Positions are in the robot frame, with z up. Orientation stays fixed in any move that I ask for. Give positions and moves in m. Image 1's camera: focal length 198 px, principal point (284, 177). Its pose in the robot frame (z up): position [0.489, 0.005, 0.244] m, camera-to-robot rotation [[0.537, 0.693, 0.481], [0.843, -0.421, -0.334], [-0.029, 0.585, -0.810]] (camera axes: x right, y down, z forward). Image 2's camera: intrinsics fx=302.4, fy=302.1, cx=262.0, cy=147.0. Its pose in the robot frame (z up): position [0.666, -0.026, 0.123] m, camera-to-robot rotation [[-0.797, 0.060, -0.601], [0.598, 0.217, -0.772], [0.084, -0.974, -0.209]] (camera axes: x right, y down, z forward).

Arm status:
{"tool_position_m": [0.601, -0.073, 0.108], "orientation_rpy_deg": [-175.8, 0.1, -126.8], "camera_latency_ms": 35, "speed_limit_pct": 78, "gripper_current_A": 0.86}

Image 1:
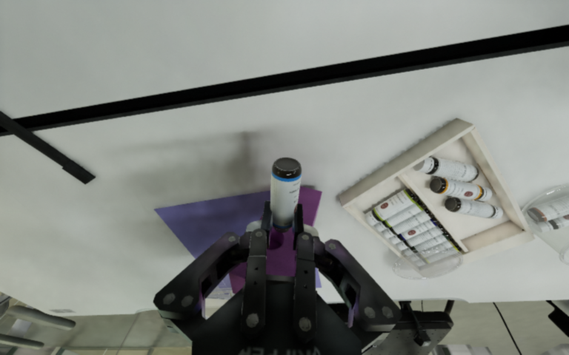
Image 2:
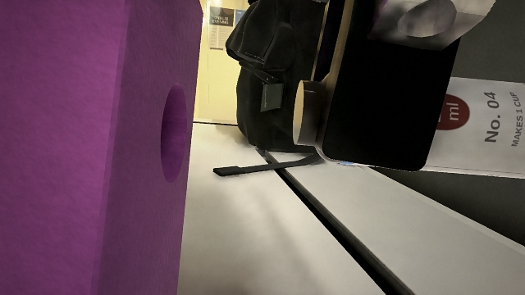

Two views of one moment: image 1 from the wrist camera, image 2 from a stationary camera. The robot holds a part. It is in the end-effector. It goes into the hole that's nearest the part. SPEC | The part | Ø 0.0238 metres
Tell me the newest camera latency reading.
35 ms

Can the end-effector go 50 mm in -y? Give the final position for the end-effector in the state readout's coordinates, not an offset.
[0.601, -0.123, 0.108]
